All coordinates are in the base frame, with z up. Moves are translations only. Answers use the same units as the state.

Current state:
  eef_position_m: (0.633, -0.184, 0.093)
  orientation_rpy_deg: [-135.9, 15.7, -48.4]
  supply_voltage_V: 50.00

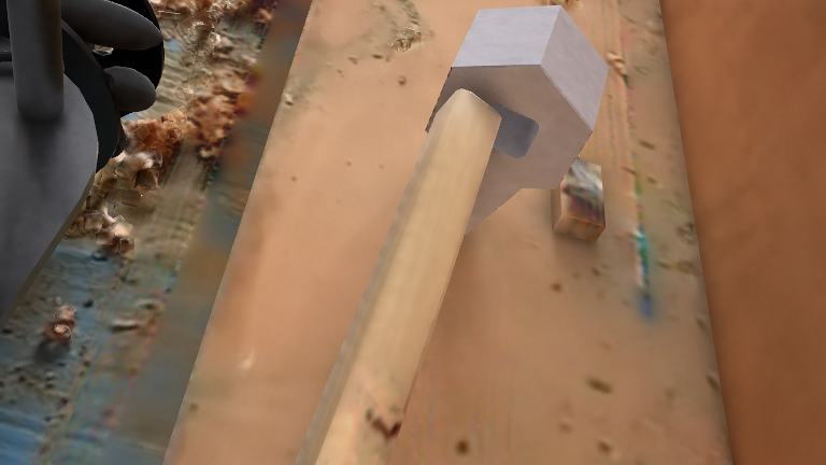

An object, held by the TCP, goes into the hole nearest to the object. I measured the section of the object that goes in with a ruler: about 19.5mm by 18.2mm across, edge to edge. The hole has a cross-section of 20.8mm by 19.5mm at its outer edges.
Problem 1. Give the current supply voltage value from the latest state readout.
50.00 V
